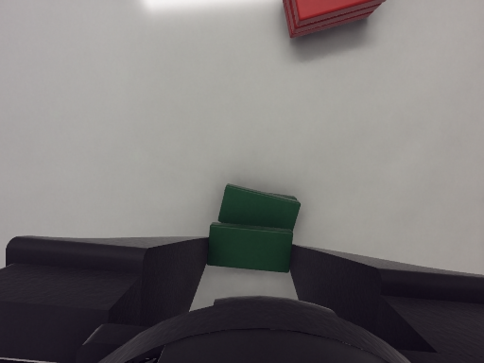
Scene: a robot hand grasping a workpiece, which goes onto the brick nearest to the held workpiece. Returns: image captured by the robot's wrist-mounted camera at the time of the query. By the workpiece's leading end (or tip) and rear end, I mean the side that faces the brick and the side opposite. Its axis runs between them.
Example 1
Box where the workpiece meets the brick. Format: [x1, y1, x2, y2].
[140, 120, 330, 310]
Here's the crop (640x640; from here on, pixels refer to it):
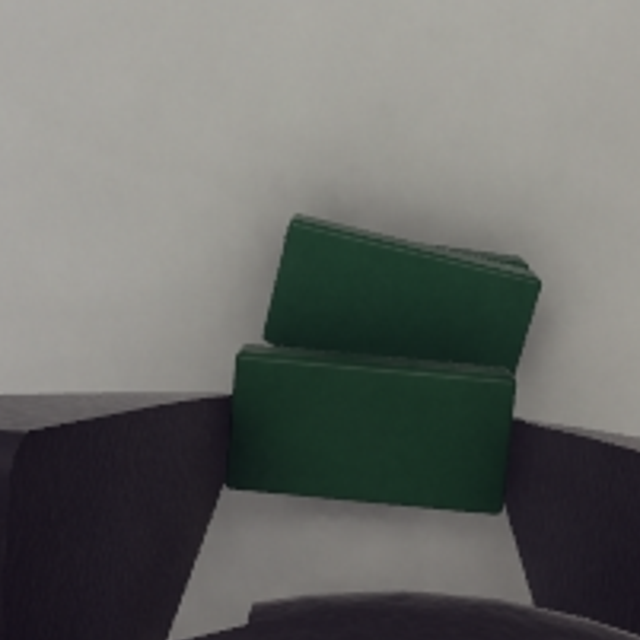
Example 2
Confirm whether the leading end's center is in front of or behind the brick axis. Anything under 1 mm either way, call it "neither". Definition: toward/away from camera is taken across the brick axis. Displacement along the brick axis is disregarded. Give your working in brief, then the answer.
Leading end at (369, 420), brick at (401, 312)
Gap along the axis ≈ 7.1 mm
Pushed straight on, it lands at (368, 401)
Its miss has a component of 86.7 px away from the viewer
Scale that way ≈ 5.8 px/mm
Offset = 86.7 / 5.8 = 14.9 mm
Answer: behind
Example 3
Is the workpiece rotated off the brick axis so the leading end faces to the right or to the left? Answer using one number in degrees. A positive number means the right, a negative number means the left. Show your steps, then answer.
Leading end at (369, 420)
10 mm back along its center line: (370, 442)
If it were straight, that would be at (369, 450)
The difference has a component of 0.8 px to the right
At about 6.87 px/mm, that's 0.8 / 6.87 = 0.1 mm
Its rear end leans asin(0.1 / 10) = 1° that way, so its leading end points to the left
Answer: -1
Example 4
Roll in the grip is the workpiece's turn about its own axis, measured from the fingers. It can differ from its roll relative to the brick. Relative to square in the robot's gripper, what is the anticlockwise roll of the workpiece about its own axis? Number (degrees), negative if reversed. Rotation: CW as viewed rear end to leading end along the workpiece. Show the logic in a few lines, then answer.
Across its leading end, its midline runs from (235, 407) to (502, 433)
Square in the fingers, that would run from (235, 408) to (503, 431)
So it's rolled about 1° clockwise
Answer: -1
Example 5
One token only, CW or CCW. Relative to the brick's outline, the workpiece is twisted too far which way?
CCW
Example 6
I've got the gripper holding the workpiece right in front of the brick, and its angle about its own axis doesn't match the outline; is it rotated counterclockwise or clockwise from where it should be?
It's rotated 9° counterclockwise from where it should be.
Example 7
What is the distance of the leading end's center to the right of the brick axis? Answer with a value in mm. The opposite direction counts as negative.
-6.5
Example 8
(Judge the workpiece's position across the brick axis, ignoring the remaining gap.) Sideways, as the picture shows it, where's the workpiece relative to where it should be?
Too far left
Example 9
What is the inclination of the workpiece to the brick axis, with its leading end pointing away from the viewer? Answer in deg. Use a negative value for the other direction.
6
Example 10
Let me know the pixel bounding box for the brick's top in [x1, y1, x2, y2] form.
[258, 217, 546, 403]
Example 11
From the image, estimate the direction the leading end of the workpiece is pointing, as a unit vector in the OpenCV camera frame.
[0.02, -0.07, 1.00]
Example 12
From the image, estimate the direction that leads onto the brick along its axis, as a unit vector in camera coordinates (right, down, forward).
[0.02, -0.18, 0.98]
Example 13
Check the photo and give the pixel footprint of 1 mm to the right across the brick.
6.2
